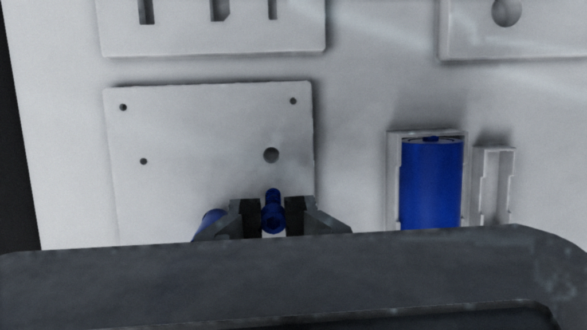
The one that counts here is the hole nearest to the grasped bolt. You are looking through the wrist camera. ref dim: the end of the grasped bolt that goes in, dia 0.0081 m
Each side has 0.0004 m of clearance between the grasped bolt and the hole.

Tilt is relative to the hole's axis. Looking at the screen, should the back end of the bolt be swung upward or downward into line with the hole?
upward

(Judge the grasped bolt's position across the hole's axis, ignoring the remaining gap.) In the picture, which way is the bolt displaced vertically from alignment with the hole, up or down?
Down

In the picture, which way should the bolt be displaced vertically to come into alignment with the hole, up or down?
Up
